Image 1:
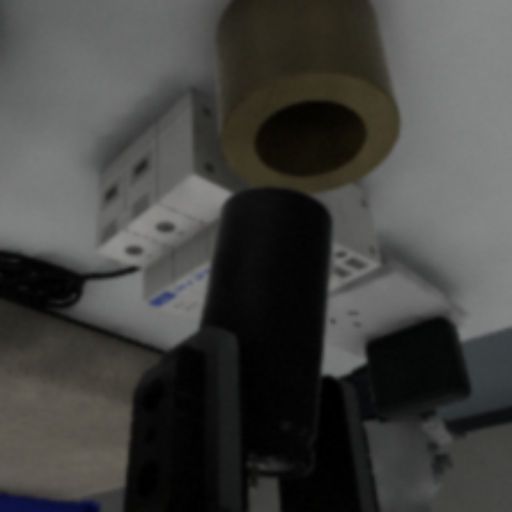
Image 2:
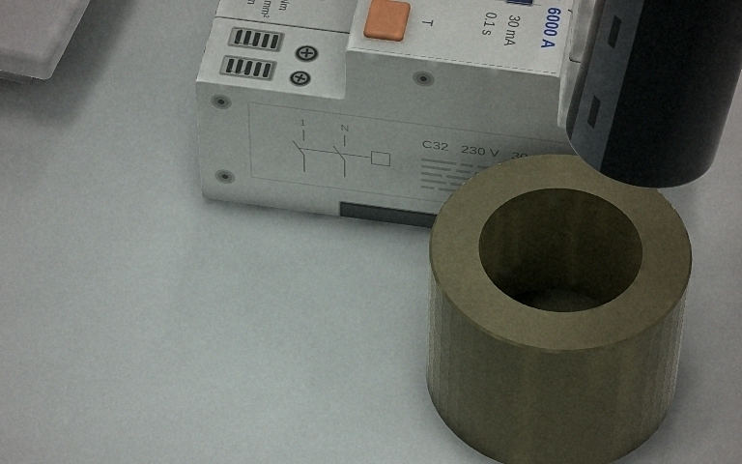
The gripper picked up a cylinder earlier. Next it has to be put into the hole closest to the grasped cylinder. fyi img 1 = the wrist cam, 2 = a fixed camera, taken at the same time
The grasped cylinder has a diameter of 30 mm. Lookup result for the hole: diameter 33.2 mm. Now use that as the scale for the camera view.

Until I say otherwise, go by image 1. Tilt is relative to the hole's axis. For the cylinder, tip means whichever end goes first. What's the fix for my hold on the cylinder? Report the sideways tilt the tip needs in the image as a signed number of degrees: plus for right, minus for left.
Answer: -11°

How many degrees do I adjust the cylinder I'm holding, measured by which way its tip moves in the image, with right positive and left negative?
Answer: -11°

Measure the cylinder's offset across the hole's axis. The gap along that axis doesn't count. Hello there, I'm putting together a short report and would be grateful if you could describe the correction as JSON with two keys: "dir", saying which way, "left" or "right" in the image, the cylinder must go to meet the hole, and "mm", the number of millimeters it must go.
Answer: {"dir": "right", "mm": 11.7}

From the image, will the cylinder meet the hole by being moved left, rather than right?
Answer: No

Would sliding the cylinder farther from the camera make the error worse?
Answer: No

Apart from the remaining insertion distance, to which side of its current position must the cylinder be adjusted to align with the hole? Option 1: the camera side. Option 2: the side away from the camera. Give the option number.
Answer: 2

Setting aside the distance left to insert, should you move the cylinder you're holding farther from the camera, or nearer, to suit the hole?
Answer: Farther
